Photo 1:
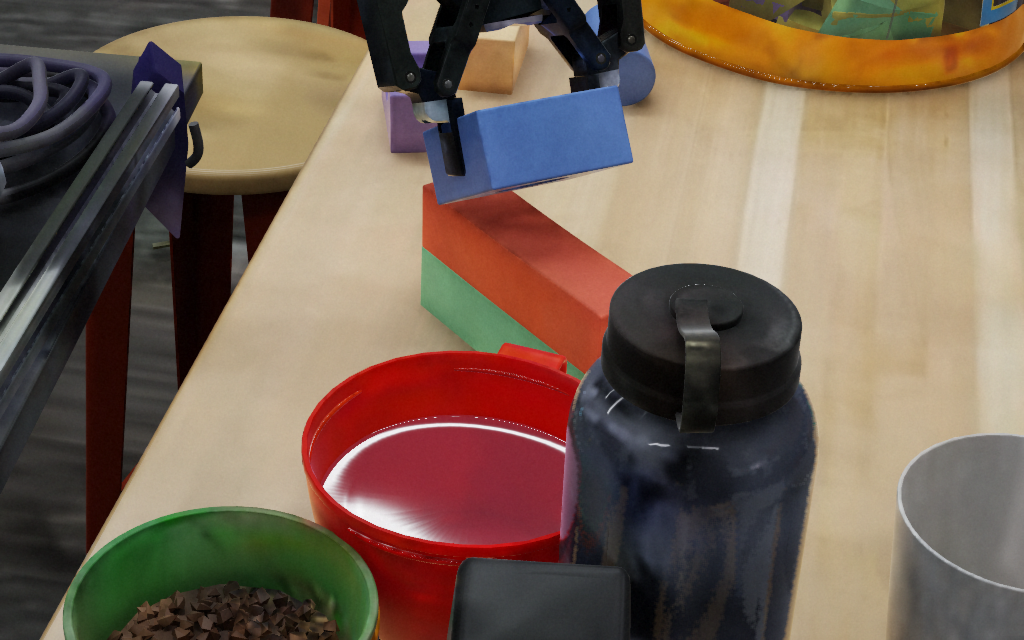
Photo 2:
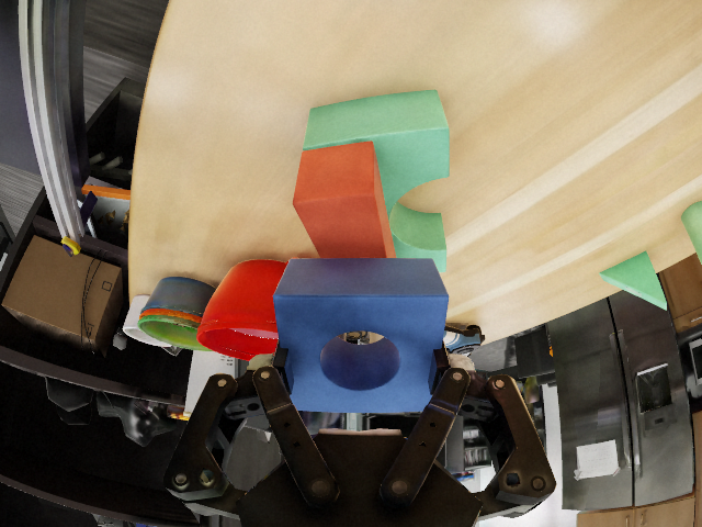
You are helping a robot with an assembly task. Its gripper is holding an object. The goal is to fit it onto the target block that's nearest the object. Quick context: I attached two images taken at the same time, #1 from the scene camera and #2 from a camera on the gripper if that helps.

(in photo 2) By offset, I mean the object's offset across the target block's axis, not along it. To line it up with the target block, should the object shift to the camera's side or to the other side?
the other side
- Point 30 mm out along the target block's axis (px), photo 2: (362, 325)
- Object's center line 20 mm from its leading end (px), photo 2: (361, 340)
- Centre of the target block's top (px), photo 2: (362, 279)
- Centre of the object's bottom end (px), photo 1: (533, 184)
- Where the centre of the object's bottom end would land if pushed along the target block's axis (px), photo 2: (361, 275)
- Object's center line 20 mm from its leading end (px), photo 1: (525, 144)
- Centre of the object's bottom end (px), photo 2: (361, 318)
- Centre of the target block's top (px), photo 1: (536, 237)
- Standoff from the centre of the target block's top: 27.7 mm
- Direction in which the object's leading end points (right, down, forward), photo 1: [0.20, 0.98, 0.04]

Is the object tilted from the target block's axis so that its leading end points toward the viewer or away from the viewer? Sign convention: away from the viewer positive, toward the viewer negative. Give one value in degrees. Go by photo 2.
34

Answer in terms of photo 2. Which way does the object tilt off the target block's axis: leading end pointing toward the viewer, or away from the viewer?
Away
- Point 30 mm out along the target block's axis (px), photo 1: (539, 185)
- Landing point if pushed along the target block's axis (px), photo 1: (531, 232)

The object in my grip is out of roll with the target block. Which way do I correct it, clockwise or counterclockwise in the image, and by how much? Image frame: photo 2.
Counterclockwise, by 11°.

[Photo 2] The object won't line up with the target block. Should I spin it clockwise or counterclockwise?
Spin it 11° counterclockwise.
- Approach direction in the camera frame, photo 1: [-0.04, 0.84, 0.55]
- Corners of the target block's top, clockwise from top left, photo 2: (289, 206), (373, 194), (402, 319), (356, 322)
